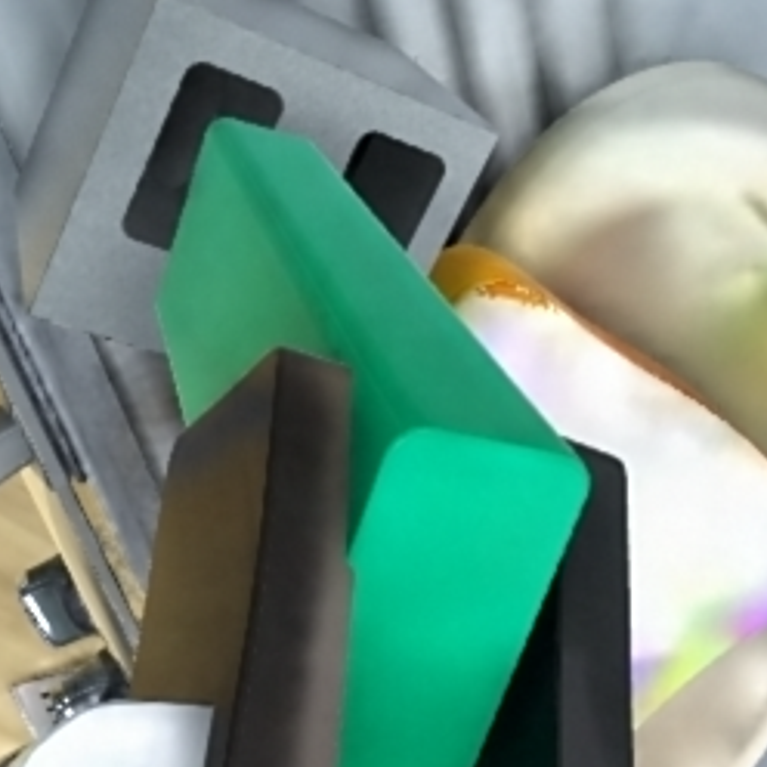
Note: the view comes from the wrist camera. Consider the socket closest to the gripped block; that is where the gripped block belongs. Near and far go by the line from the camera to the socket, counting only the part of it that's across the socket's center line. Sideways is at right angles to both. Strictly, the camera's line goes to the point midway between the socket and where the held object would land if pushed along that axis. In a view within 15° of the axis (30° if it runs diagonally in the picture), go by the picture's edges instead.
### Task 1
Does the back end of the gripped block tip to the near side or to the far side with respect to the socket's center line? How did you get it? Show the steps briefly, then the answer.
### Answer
Leading end at [235, 230]
50 mm back along its center line: [313, 386]
If it were straight, that would be at [331, 421]
The difference has a component of 38.4 px to the near side
At about 8.57 px/mm, that's 38.4 / 8.57 = 4.5 mm
Its back end leans asin(4.5 / 50) = 5° that way, so its leading end points to the far side
=> near side
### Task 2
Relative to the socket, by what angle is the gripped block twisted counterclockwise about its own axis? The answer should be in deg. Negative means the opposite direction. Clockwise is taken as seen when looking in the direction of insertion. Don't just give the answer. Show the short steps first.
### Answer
Across its leading end, its midline runs from [180, 216] to [289, 243]
Matched to the socket, that would run from [182, 210] to [287, 249]
So it's rolled about 6° counterclockwise
=> 6
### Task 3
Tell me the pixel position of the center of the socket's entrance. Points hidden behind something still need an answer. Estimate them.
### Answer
[202, 165]
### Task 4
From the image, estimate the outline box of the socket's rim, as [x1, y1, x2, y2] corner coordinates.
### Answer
[116, 56, 289, 266]
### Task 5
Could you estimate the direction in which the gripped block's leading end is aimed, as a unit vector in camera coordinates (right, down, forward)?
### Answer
[-0.25, -0.35, 0.90]
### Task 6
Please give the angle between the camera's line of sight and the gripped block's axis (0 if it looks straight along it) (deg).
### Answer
20
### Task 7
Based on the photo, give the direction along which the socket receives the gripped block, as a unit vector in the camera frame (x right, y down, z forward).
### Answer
[-0.28, -0.42, 0.86]
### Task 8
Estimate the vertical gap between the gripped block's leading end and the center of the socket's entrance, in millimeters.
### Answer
26.1
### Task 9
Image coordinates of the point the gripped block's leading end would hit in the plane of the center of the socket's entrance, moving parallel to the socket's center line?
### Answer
[203, 165]
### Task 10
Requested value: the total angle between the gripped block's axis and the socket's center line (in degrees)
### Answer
5
